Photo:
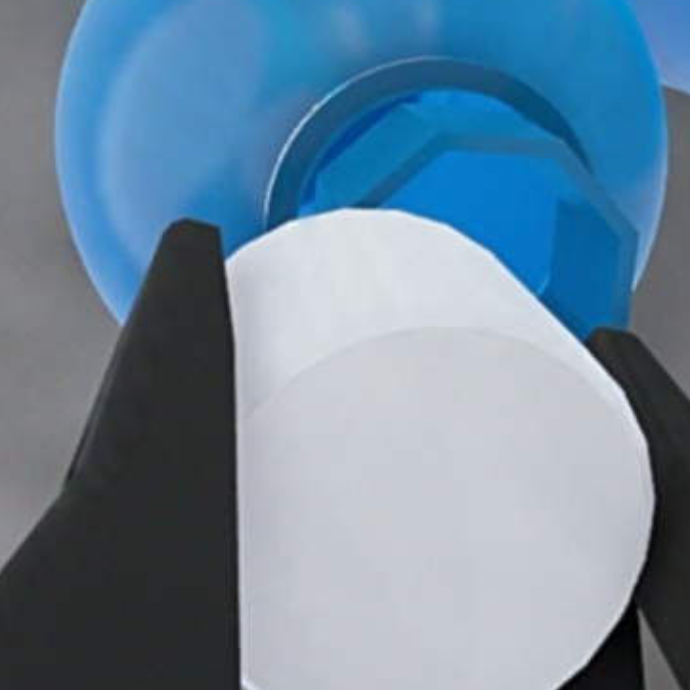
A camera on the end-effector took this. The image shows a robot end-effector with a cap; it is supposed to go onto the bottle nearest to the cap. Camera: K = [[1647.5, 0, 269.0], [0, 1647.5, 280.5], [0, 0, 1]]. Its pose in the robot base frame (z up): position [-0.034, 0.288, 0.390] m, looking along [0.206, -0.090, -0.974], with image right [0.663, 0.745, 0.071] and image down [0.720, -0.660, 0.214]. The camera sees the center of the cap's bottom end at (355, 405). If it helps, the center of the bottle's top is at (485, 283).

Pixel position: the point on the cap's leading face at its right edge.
(551, 396)

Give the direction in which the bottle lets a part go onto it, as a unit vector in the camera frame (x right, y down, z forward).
[-0.07, -0.21, 0.97]

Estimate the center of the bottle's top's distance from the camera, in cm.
13.1 cm

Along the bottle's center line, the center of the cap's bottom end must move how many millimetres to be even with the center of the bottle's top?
6.5 mm

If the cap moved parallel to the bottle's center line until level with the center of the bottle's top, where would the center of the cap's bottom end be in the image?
(345, 381)

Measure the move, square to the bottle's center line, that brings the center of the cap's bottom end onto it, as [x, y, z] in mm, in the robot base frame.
[1.5, 13.5, 0.0]

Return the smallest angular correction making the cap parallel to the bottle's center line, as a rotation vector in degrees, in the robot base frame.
[0, -6, 0]

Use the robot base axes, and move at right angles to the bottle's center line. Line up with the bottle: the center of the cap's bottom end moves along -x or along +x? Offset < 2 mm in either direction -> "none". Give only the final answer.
none

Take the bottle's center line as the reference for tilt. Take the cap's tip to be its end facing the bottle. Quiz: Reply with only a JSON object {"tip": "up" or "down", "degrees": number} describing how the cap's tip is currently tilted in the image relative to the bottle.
{"tip": "up", "degrees": 4.2}

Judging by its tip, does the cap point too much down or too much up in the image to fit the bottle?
up

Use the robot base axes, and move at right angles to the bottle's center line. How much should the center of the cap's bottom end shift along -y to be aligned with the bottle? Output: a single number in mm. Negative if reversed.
-13.5

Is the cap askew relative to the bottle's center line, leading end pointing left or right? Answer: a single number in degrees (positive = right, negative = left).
-3.8

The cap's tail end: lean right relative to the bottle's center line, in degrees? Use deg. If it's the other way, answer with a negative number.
3.8

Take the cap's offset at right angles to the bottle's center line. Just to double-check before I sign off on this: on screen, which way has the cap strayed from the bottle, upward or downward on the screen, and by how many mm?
Downward, 7.8 mm
